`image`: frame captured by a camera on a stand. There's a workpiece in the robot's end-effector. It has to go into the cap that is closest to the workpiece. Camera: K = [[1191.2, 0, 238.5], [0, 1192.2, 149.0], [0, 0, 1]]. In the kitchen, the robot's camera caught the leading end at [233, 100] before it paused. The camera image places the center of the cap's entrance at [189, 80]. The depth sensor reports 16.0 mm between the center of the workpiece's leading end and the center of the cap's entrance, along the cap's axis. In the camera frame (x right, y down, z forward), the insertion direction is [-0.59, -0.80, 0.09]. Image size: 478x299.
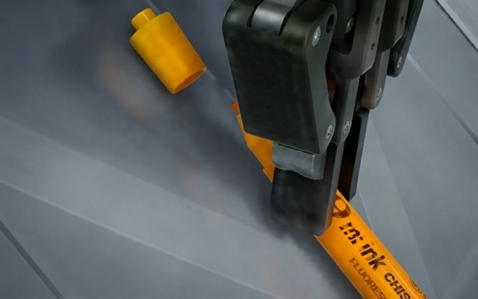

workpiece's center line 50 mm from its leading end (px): [320, 207]
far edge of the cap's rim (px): [191, 82]
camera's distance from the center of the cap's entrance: 43.6 cm
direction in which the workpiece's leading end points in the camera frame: [-0.63, -0.78, -0.04]
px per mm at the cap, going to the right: 2.7
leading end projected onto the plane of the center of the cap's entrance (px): [207, 65]

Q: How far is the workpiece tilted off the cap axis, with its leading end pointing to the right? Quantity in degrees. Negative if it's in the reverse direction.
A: -2

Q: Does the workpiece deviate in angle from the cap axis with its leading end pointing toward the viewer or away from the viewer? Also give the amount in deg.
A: toward, 7°

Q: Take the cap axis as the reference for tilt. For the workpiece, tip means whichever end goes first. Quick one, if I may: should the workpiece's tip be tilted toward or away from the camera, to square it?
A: Away

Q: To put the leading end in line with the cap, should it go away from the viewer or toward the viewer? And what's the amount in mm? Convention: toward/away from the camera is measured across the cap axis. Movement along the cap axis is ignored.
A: Unclear from this view: somewhere between 1 mm toward and 9 mm away. I'd look again from closer, or from another side.
